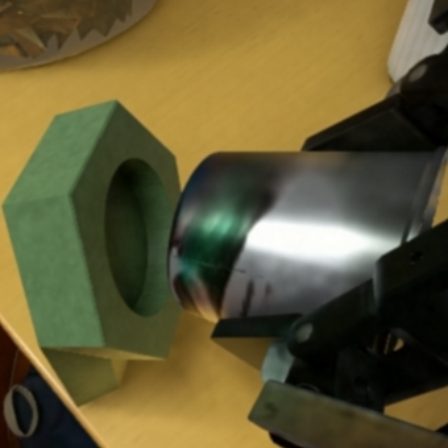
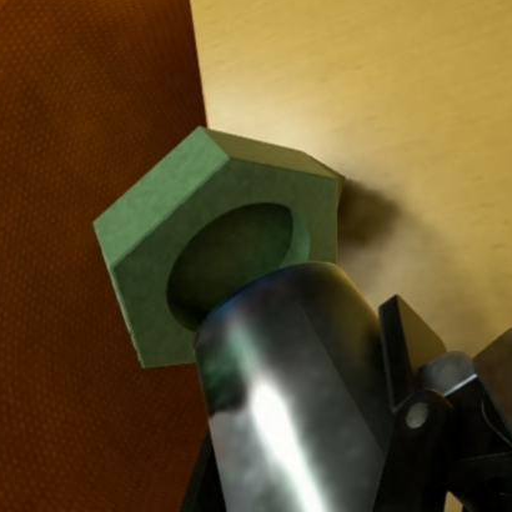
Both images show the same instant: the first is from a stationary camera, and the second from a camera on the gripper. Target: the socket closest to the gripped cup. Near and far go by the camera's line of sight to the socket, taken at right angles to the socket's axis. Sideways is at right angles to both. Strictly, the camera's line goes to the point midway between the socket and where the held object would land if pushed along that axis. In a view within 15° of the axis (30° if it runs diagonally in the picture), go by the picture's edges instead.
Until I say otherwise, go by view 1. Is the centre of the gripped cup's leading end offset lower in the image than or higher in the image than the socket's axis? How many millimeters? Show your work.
Leading end at [201, 232], socket at [144, 238]
Gap along the axis ≈ 21.3 mm
Pushed straight in, it lands at [144, 239]
Its miss has a component of 0.7 px down in the image
Scale that way ≈ 2.84 px/mm
Offset = 0.7 / 2.84 = 0.2 mm
Final answer: 0.2 mm lower
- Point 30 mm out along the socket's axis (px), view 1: [226, 229]
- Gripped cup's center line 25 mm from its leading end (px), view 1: [275, 247]
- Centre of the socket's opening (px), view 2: [244, 270]
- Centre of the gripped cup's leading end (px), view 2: [271, 310]
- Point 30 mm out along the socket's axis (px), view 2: [285, 328]
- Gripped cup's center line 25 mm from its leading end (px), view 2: [305, 384]
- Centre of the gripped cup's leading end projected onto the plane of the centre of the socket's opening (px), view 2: [243, 271]
